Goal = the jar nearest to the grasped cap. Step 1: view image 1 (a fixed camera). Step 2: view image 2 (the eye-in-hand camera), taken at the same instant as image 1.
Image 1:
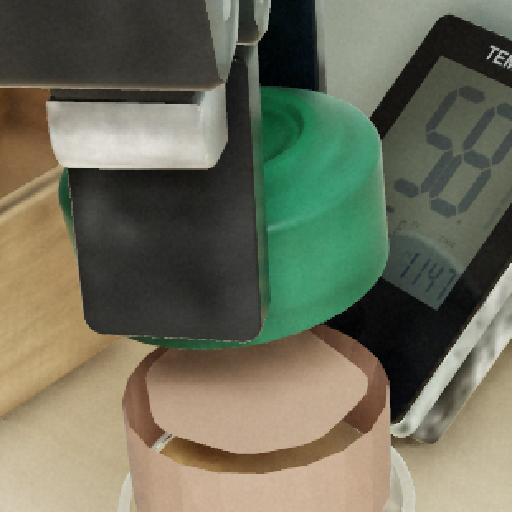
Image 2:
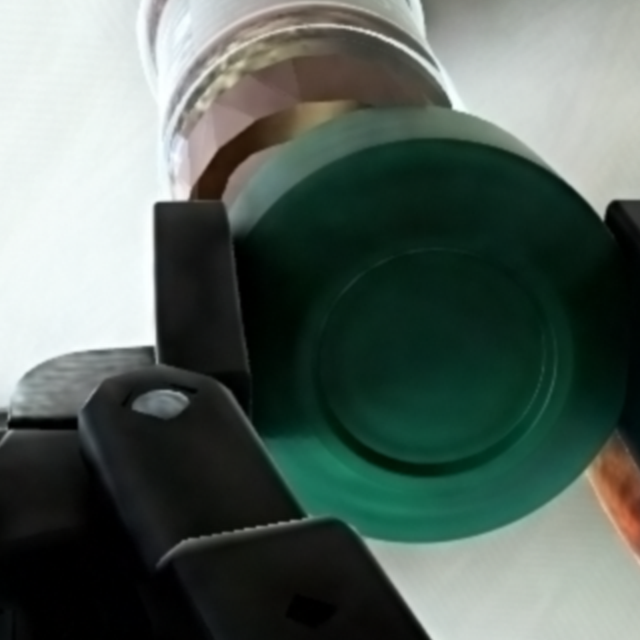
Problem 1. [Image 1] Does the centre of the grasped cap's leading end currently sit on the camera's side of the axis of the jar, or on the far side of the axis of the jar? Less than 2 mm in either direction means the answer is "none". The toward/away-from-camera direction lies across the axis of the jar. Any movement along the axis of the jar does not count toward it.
Far side
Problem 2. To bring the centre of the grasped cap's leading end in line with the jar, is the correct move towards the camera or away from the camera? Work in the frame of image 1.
Towards
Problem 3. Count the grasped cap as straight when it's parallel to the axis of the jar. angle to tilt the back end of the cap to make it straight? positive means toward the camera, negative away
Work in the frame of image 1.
+2°
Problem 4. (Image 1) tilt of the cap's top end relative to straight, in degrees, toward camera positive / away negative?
-2°
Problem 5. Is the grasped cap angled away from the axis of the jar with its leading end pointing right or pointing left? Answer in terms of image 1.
Right
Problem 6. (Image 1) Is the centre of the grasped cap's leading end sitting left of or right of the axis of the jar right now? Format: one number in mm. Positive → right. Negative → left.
-1.0
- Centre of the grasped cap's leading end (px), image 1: (236, 265)
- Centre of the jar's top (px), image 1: (252, 383)
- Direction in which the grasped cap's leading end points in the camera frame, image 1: [0.16, 0.83, 0.54]
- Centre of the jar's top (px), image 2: (332, 247)
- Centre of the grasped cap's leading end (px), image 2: (400, 288)
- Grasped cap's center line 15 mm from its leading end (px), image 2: (425, 345)
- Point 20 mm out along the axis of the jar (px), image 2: (353, 330)
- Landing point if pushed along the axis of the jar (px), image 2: (381, 229)
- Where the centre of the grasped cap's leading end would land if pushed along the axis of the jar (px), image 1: (243, 358)
